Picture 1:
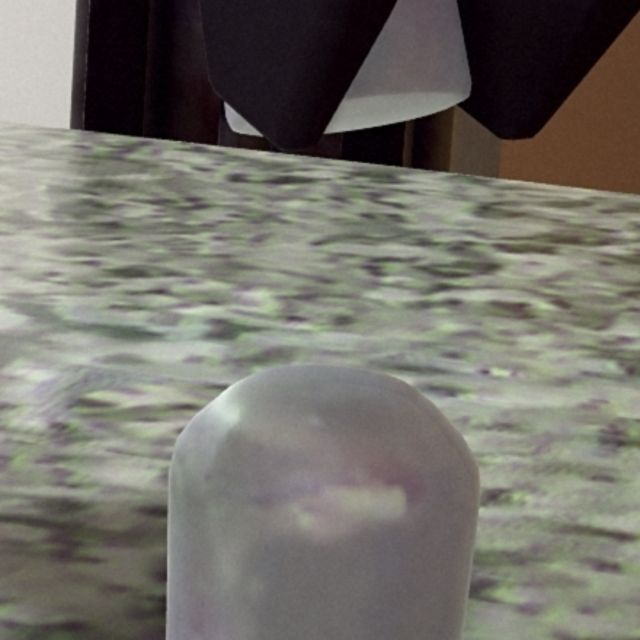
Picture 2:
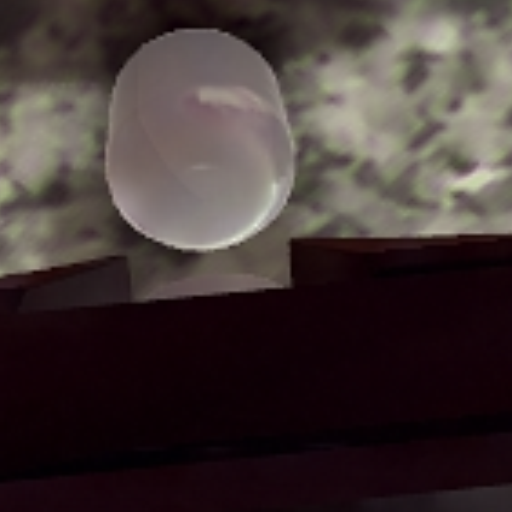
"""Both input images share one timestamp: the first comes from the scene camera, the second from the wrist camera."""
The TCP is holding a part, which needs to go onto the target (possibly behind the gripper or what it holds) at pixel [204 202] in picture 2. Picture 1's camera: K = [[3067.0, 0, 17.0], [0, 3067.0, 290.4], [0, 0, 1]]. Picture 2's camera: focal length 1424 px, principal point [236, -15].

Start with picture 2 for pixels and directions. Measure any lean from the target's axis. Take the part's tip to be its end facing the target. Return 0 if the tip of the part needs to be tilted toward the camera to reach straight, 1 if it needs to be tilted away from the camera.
1

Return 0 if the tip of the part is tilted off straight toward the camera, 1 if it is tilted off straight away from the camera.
0

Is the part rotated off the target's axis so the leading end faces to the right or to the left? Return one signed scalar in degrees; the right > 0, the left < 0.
0

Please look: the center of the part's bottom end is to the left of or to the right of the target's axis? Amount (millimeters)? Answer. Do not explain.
0.1 mm right
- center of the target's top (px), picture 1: [331, 380]
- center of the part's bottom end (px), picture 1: [350, 115]
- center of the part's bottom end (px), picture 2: [214, 313]
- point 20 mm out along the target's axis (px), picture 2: [211, 287]
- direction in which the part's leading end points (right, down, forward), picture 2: [-0.09, -0.75, 0.65]
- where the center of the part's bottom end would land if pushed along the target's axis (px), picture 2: [204, 201]
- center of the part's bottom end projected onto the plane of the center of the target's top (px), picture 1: [331, 381]

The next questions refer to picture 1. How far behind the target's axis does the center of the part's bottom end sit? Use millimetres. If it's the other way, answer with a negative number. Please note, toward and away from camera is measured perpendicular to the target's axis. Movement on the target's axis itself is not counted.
-0.2

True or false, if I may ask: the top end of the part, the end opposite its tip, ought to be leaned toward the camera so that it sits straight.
True

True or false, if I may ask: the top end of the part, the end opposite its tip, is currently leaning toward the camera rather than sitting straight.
False

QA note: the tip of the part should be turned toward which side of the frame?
Left

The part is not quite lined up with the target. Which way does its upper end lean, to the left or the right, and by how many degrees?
To the left, 12°
